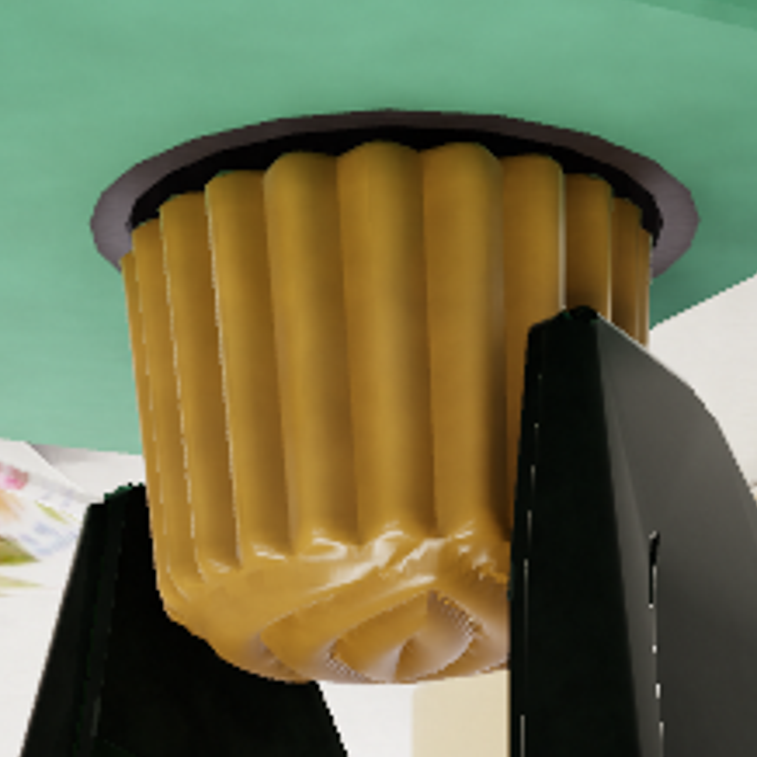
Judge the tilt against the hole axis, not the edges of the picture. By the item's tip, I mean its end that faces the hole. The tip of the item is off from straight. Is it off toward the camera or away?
away
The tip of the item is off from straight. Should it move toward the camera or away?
toward
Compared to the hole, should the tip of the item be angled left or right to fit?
Right.
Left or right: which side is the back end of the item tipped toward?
Right
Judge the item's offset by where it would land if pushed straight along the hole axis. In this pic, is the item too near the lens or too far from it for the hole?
Too near
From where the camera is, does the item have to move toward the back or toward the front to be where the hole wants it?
back
